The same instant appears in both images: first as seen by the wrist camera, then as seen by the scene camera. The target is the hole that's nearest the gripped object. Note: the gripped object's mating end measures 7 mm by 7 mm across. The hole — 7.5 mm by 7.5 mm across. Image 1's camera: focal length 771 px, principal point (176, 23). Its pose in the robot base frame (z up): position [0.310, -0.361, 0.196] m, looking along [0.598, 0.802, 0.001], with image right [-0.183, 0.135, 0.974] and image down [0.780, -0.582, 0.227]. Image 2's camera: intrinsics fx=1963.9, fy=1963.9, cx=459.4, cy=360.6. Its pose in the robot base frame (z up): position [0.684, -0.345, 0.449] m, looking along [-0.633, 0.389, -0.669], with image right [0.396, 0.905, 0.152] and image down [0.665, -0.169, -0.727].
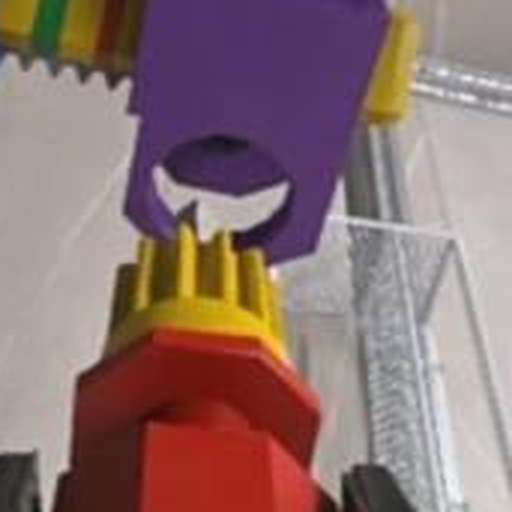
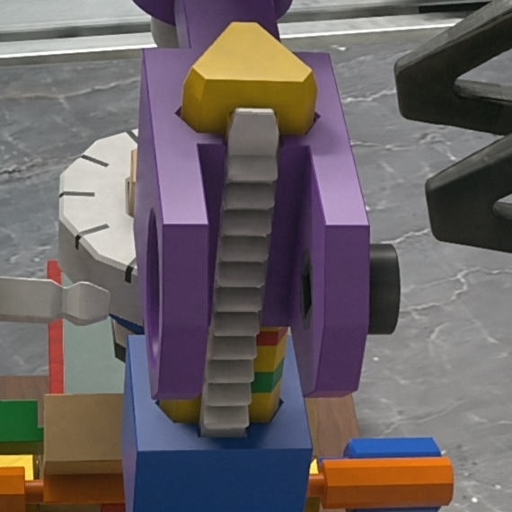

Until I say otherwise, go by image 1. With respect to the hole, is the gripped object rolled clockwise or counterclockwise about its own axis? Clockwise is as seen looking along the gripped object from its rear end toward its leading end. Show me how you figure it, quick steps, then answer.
Across its leading end, its midline runs from (184, 218) to (206, 203)
Matched to the hole, that would run from (185, 219) to (204, 202)
So it's rolled about 9° clockwise
Answer: clockwise
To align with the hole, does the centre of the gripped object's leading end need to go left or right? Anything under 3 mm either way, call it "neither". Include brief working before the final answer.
Leading end at (195, 210), hole at (224, 126)
Gap along the axis ≈ 35.7 mm
Pushed straight in, it lands at (205, 118)
Its miss has a component of 19.6 px left
Scale that way ≈ 4.26 px/mm
Offset = 19.6 / 4.26 = 4.6 mm
Answer: right
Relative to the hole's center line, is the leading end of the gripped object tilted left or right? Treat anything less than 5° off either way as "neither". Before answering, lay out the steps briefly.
Leading end at (195, 210)
50 mm back along its center line: (193, 433)
If it were straight, that would be at (170, 439)
The difference has a component of 21.9 px right
At about 7.55 px/mm, that's 21.9 / 7.55 = 2.9 mm
Its rear end leans asin(2.9 / 50) = 3° that way, so its leading end points left
Answer: neither
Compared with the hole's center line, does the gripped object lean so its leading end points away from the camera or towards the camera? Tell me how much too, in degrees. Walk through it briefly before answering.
Leading end at (195, 210)
50 mm back along its center line: (193, 433)
If it were straight, that would be at (170, 439)
The difference has a component of 8.1 px towards the camera
At about 5.36 px/mm, that's 8.1 / 5.36 = 1.5 mm
Its rear end leans asin(1.5 / 50) = 2° that way, so its leading end points away from the camera
Answer: away, 2°
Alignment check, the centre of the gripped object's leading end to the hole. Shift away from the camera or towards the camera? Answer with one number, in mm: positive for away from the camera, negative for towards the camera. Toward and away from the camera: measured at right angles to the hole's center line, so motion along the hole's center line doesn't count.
1.8
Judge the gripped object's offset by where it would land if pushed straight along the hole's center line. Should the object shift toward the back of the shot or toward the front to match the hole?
Toward the back
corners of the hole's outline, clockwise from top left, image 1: (201, 126), (223, 106), (247, 126), (224, 146)
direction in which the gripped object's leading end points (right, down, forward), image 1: [0.03, -0.36, 0.93]
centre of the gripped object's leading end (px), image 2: (108, 305)
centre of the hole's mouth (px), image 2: (306, 289)
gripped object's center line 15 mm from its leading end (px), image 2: (24, 300)
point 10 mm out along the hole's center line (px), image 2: (252, 289)
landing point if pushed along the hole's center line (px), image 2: (303, 304)
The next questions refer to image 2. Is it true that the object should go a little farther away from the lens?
No
